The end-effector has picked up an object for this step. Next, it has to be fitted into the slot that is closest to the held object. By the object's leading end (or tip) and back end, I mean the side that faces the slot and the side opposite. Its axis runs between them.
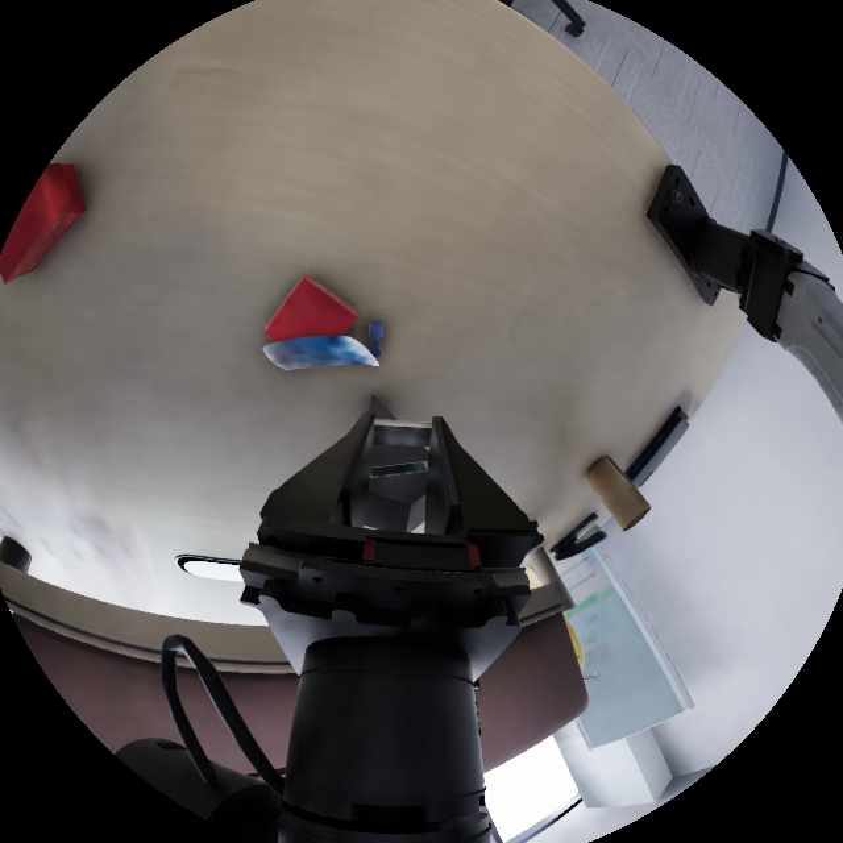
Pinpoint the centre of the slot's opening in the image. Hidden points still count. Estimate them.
[398, 469]

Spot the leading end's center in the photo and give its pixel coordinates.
[402, 442]

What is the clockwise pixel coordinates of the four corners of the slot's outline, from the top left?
[369, 468], [423, 461], [427, 470], [372, 477]

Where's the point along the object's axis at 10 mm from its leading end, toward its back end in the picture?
[404, 425]

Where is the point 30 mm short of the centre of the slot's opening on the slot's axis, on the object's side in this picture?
[404, 427]

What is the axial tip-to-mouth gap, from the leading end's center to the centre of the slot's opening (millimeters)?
20 mm

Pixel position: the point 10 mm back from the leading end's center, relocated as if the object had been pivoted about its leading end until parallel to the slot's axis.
[404, 426]

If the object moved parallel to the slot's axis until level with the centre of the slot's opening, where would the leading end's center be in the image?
[398, 469]

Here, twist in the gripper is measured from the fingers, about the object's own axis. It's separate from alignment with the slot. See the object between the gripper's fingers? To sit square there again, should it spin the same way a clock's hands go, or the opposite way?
It should spin the same way as a clock's hands, by 6°.

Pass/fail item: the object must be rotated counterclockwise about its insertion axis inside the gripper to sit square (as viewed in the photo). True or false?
False

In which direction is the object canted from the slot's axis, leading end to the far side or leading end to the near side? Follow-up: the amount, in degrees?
Near side, 7 degrees

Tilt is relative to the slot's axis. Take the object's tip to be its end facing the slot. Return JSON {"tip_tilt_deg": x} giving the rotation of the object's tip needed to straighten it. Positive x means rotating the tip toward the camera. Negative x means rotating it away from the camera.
{"tip_tilt_deg": -7}

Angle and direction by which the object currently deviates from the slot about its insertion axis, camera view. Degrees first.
11° clockwise

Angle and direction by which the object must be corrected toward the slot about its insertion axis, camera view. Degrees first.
11° counterclockwise

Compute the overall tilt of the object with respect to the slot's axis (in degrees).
7 degrees
